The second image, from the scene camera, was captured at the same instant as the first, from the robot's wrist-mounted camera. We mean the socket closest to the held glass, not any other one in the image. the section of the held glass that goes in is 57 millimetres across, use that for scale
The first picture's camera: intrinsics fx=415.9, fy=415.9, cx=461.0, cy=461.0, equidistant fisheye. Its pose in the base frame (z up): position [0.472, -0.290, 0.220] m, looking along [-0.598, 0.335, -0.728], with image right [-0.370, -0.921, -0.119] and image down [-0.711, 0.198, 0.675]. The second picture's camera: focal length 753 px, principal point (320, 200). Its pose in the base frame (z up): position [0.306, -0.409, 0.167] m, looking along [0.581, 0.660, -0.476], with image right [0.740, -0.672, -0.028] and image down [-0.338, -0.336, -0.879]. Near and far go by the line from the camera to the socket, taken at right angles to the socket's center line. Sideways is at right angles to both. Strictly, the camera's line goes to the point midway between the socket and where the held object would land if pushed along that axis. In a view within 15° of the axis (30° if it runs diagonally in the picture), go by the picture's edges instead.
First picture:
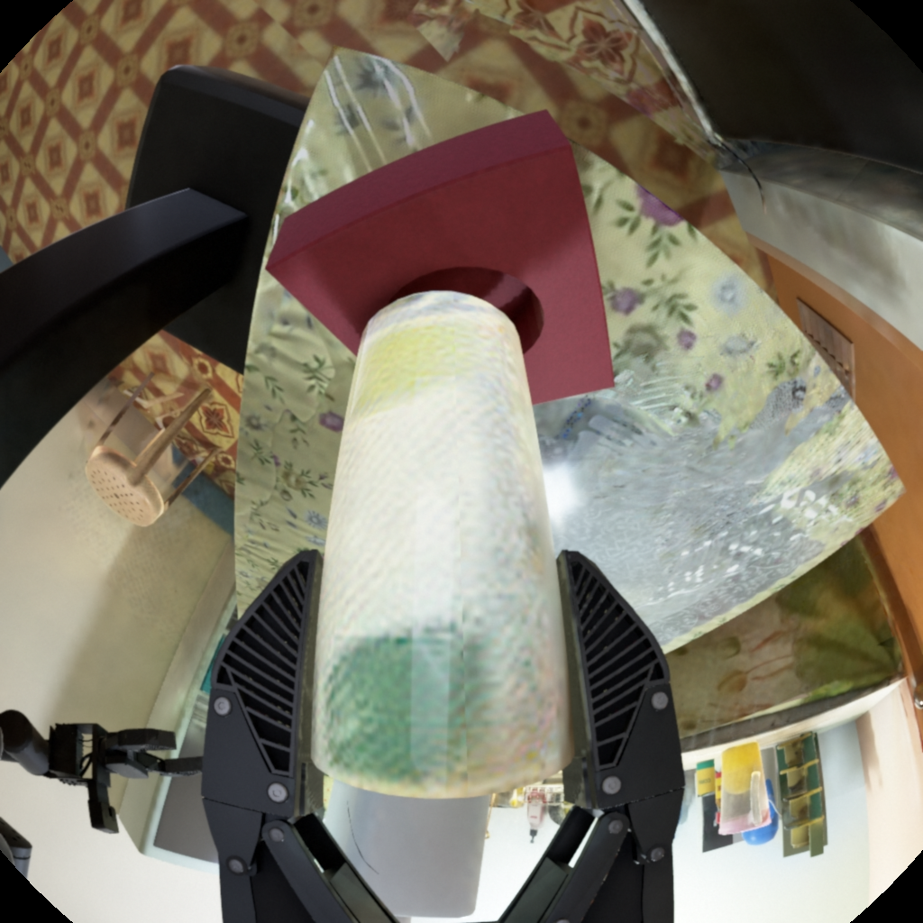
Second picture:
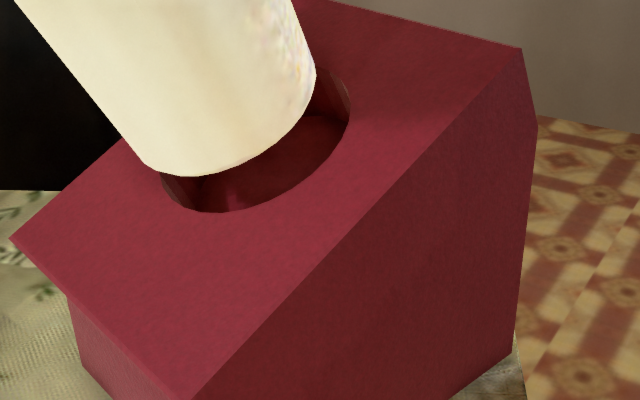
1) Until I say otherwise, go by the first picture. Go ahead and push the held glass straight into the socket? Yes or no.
No. Shift the held glass 8 mm to the right and 3 mm nearer to the camera. Then push it straight in.
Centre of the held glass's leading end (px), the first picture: (440, 344)
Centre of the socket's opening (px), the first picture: (463, 328)
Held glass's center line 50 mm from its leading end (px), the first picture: (439, 475)
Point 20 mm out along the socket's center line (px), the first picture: (466, 373)
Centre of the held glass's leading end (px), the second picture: (228, 111)
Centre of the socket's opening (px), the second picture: (252, 132)
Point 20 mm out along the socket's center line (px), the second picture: (220, 78)
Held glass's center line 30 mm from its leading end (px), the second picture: (178, 23)
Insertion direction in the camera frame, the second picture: [0.35, 0.64, 0.68]
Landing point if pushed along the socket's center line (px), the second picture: (234, 122)
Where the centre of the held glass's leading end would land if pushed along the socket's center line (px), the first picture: (439, 334)
